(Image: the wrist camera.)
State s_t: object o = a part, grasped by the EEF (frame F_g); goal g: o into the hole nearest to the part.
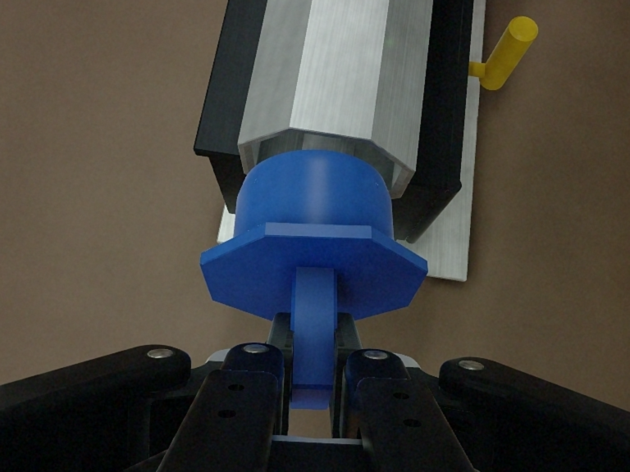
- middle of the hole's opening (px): [324, 173]
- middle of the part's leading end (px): [314, 192]
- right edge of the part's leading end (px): [385, 196]
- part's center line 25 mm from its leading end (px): [313, 262]
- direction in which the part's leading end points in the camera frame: [0.01, -0.88, 0.47]
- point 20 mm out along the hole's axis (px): [315, 228]
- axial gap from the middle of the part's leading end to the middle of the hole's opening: 11.0 mm
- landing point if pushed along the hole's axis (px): [319, 161]
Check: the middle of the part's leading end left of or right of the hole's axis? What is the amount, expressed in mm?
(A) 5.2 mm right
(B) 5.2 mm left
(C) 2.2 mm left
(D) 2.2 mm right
C
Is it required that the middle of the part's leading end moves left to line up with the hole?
no
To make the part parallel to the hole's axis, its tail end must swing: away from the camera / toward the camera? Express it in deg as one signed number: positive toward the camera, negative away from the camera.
-12.2
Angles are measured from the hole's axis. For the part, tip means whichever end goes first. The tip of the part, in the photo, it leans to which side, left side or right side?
left
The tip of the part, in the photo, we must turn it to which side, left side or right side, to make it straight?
right
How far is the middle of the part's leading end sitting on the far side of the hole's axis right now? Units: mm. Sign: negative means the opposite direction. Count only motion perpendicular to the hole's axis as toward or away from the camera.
-8.8
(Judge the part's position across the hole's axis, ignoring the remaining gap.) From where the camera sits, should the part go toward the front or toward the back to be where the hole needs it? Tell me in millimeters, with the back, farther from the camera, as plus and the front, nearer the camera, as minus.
+8.8 mm
